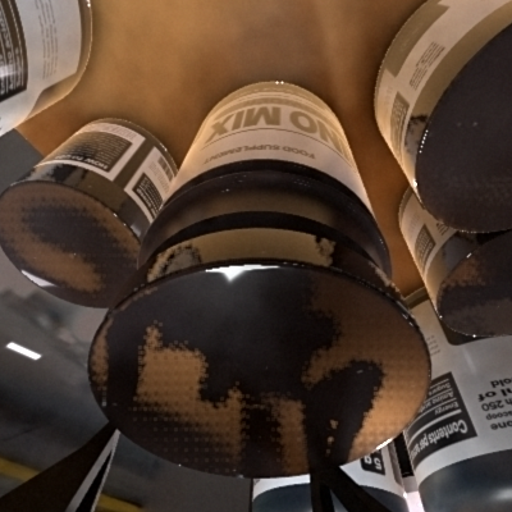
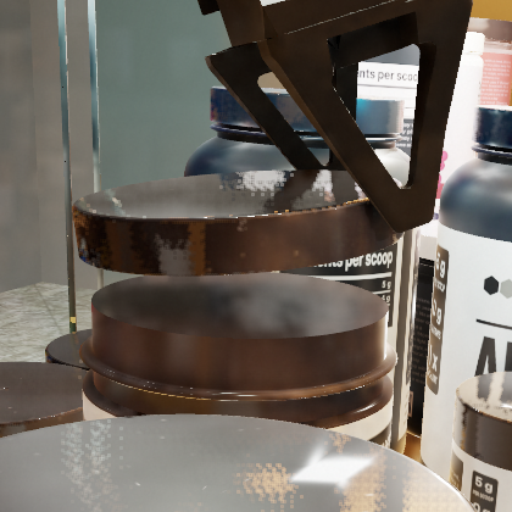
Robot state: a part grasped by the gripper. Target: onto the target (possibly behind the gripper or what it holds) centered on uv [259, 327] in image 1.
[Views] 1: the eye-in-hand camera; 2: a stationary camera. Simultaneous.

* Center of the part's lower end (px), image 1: (257, 369)
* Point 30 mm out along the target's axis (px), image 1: (256, 381)
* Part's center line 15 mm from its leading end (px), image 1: (256, 398)
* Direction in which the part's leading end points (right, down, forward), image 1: [0.03, -0.68, 0.74]
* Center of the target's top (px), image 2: (243, 299)
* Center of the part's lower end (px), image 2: (245, 239)
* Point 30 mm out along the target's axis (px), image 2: (245, 223)
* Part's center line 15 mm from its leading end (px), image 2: (241, 201)
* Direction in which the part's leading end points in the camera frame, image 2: [0.04, 0.95, 0.32]
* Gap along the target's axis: 24 mm
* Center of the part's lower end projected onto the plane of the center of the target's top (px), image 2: (244, 299)
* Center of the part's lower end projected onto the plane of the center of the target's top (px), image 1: (259, 328)
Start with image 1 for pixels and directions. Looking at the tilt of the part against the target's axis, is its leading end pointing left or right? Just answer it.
Left
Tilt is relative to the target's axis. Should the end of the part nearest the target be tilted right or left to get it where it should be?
right
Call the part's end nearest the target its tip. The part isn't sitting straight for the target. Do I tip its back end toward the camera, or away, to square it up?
Away
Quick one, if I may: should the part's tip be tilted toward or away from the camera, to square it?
Toward
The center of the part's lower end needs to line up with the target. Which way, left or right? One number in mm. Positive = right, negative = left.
0
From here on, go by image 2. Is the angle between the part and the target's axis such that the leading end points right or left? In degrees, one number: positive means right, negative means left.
6
